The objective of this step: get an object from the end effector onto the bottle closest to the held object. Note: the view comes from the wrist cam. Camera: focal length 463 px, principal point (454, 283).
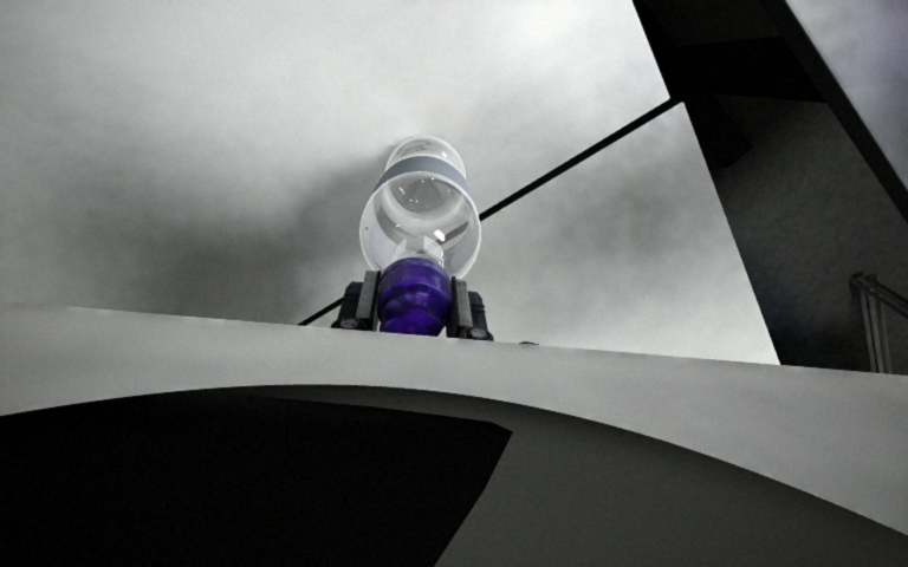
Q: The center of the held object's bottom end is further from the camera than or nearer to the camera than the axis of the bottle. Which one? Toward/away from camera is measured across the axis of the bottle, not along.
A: Nearer
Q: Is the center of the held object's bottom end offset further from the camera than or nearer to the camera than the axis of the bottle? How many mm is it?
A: Nearer, 4 mm
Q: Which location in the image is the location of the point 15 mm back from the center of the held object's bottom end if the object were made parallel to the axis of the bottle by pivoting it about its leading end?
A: (414, 303)
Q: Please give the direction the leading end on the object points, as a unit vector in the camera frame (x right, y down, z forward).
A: [-0.03, -0.60, 0.80]
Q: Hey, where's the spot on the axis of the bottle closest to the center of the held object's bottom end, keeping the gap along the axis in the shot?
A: (415, 296)
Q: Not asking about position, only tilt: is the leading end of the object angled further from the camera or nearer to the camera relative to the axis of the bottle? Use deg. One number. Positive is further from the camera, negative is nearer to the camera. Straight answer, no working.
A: -12
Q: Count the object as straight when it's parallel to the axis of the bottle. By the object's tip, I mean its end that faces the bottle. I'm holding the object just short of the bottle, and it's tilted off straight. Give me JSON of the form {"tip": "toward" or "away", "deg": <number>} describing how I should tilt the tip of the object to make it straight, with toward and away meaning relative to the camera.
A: {"tip": "away", "deg": 12}
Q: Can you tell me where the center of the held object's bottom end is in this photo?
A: (415, 287)
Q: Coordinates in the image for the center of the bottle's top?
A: (417, 273)
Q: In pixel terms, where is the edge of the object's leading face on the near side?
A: (418, 256)
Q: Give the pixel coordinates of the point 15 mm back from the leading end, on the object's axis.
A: (414, 309)
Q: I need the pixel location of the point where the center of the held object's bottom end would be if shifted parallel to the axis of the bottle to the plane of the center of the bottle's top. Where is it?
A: (417, 265)
